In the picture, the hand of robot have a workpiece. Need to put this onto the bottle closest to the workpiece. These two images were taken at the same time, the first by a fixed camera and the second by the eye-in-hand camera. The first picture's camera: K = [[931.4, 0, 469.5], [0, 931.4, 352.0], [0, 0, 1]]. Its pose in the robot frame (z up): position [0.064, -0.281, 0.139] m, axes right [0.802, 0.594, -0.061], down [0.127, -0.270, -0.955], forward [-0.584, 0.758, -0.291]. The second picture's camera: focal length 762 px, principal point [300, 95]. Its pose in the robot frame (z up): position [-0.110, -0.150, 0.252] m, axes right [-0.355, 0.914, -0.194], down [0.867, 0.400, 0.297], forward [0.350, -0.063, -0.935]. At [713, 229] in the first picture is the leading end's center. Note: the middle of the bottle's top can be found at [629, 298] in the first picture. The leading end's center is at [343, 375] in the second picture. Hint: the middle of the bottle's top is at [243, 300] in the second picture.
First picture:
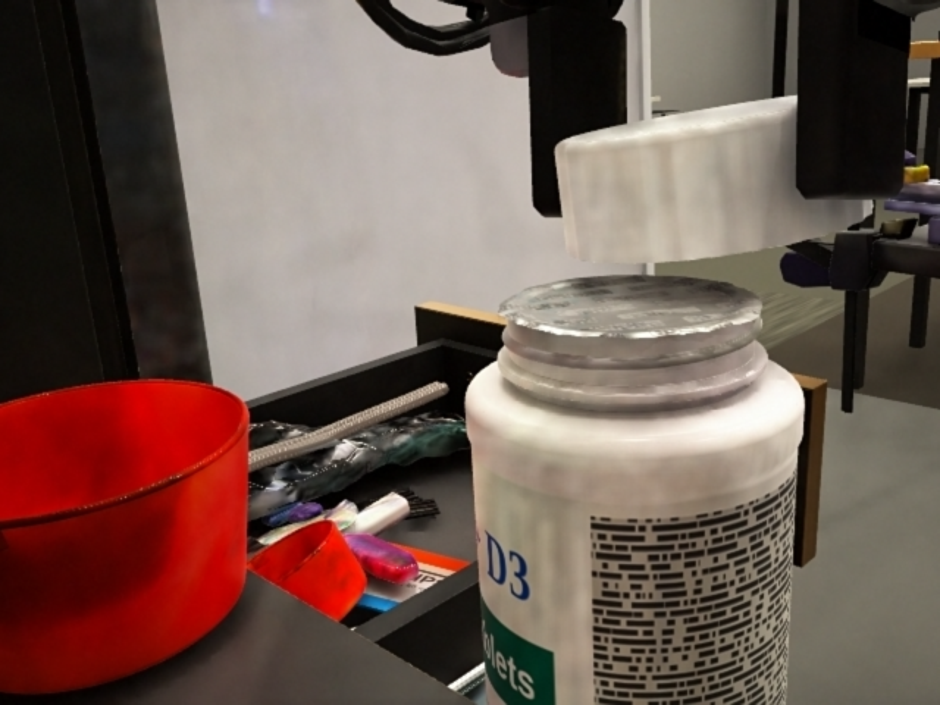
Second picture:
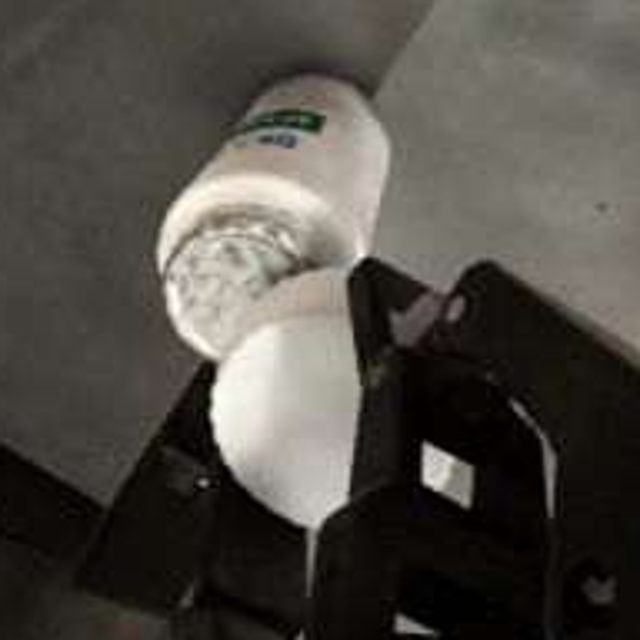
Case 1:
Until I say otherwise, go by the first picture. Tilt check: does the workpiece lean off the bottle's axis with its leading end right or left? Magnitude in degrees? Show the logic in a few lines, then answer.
Leading end at [713, 229]
10 mm back along its center line: [706, 171]
If it were straight, that would be at [714, 171]
The difference has a component of 7.3 px left
At about 6.02 px/mm, that's 7.3 / 6.02 = 1.2 mm
Its back end leans asin(1.2 / 10) = 7° that way, so its leading end points right
Answer: right, 7°
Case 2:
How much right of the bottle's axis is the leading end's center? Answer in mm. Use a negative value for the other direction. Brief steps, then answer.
Leading end at [713, 229], bottle at [629, 298]
Gap along the axis ≈ 6.4 mm
Pushed straight on, it lands at [712, 265]
Its miss has a component of 83.4 px right
Scale that way ≈ 6.16 px/mm
Offset = 83.4 / 6.16 = 13.5 mm
Answer: 13.5
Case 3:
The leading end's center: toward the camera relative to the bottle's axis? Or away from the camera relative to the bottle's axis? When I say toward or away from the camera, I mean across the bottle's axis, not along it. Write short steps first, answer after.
The first picture: leading end at [713, 229], bottle at [629, 298]
The second picture: leading end at [343, 375], bottle at [243, 300]
Let g be the gap along the axis, d the offset away from the first picture's camera, and s the offset to the right in the first picture
s ≈ 13.5 mm
In the first picture it looks 11.8 mm out along the axis: 0.97 g + 0.24 d - 0.01 s = 11.8
In the second picture it looks 27.2 mm across the axis (right is positive): 0.89 d + 0.45 s = 27.2
Solving: g = 6.4 mm, d = 23.7 mm
Answer: away
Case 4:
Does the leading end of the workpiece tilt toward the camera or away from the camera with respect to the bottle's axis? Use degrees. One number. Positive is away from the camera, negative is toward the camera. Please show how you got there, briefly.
If it were straight, the workpiece would be seen about 80° from end-on
It's seen about 80° from end-on
Its back end leans 80 - 80 = 0°
Answer: 0
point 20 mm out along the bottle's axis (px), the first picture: [627, 168]
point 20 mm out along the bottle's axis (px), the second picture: [217, 353]
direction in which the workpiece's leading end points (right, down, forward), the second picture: [0.19, -0.18, 0.97]
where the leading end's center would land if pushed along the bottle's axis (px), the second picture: [346, 357]
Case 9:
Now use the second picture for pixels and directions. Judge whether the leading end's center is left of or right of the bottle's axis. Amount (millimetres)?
right, 26.8 mm
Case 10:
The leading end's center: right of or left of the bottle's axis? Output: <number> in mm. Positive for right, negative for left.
26.8
